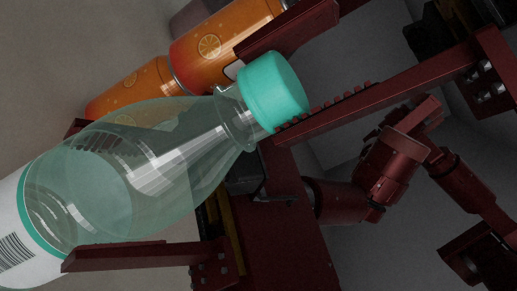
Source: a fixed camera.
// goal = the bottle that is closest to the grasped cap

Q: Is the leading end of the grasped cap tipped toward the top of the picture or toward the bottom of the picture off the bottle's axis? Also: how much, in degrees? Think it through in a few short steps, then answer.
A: Leading end at [259, 101]
10 mm back along its center line: [278, 90]
If it were straight, that would be at [279, 90]
The difference has a component of 0.6 px toward the top of the picture
At about 2.31 px/mm, that's 0.6 / 2.31 = 0.3 mm
Its tail end leans asin(0.3 / 10) = 2° that way, so its leading end points toward the bottom of the picture
Answer: 2 degrees down
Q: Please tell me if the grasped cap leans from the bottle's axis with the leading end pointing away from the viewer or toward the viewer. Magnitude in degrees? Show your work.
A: If it were straight, the grasped cap would be seen about 77° from end-on
It's seen about 72° from end-on
Its tail end leans 77 - 72 = 5° toward the viewer, so its leading end points away from the viewer
Answer: 5 degrees away
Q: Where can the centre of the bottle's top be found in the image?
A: [238, 117]
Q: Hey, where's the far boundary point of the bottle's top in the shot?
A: [246, 112]
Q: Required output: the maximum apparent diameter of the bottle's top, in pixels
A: 74
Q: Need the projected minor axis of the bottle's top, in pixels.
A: 23
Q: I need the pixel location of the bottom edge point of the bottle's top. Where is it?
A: [255, 149]
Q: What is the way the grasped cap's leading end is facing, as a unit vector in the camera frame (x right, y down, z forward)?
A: [-0.82, 0.43, 0.38]
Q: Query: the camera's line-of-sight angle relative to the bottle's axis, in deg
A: 72
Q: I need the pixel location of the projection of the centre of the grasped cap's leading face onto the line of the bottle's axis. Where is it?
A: [261, 105]
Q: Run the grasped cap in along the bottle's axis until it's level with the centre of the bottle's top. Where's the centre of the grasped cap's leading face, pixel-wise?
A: [236, 114]
